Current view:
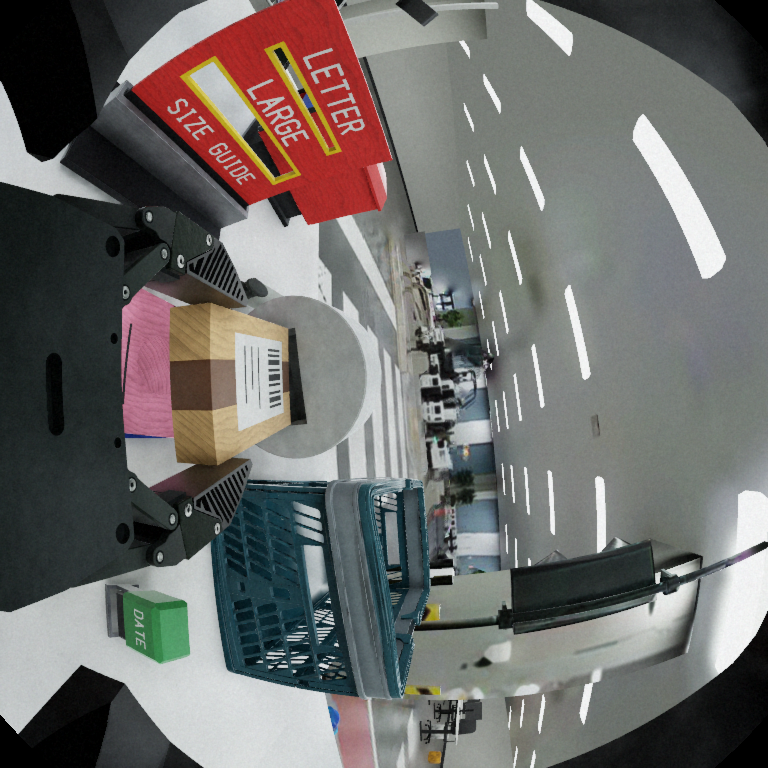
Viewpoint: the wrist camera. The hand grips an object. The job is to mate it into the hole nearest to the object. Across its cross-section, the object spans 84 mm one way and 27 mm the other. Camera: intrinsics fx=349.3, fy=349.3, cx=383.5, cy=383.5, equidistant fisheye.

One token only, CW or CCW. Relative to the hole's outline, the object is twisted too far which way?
CW

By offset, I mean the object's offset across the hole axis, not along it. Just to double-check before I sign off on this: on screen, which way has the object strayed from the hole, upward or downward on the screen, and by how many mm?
Upward, 1.6 mm

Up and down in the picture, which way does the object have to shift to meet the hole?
Down

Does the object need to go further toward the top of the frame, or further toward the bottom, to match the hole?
Further toward the bottom

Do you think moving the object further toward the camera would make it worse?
No

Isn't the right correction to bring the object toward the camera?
Yes

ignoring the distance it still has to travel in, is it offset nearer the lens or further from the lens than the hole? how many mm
further from the lens, 9.7 mm

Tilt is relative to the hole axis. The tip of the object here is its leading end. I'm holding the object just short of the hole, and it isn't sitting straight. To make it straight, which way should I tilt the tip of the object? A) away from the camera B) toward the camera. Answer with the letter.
B

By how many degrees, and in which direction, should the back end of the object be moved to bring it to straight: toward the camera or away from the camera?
10°, away from the camera

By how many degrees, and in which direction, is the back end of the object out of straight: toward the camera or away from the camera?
10°, toward the camera
